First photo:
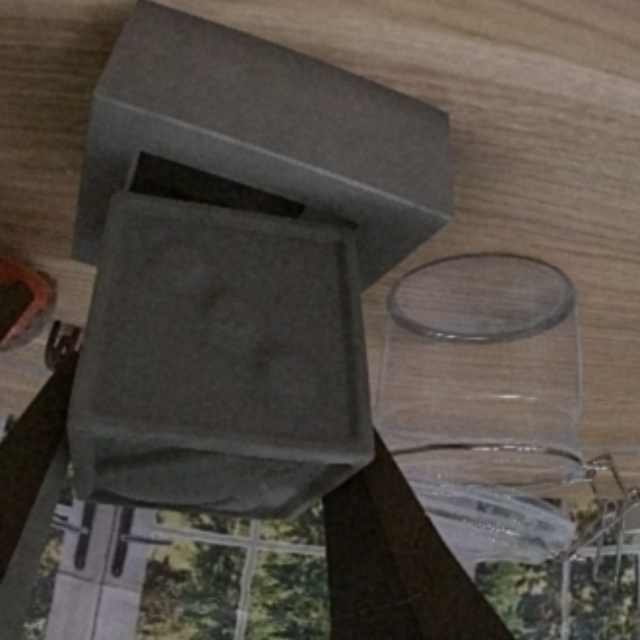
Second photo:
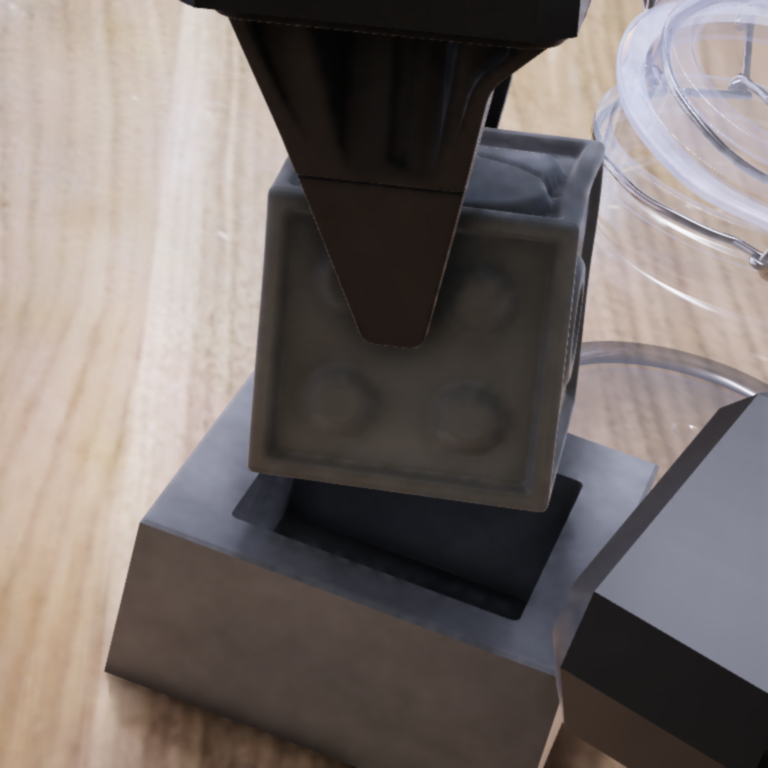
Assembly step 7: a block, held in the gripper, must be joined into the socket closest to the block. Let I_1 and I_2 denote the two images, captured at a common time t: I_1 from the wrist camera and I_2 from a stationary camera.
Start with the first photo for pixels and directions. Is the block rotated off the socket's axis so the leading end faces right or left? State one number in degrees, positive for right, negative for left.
-7.4
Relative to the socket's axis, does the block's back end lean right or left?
Right
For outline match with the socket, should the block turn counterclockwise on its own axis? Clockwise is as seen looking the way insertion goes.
No
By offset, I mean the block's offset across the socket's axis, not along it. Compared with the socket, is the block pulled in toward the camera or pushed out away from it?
Pulled in
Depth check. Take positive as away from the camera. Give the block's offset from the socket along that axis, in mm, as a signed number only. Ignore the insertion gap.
-2.5
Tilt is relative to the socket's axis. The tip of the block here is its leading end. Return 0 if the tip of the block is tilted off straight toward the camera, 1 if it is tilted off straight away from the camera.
1
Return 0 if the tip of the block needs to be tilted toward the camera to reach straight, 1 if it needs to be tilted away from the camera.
0
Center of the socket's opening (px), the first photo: (218, 241)
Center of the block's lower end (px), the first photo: (214, 277)
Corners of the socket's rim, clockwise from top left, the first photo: (134, 148), (361, 223), (278, 306), (107, 254)
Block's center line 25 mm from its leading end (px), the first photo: (209, 365)
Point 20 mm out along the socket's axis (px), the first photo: (203, 308)
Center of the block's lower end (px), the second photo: (416, 439)
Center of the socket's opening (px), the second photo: (413, 498)
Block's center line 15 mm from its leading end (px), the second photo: (423, 365)
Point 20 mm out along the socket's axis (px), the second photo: (439, 410)
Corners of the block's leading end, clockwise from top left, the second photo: (299, 370), (574, 407), (546, 516), (245, 473)
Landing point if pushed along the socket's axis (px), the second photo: (401, 492)
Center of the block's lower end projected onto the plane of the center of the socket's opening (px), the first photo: (223, 237)
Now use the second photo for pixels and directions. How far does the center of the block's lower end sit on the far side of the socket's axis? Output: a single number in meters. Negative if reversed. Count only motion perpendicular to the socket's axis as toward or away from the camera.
+0.0009
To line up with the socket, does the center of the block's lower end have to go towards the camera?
Yes
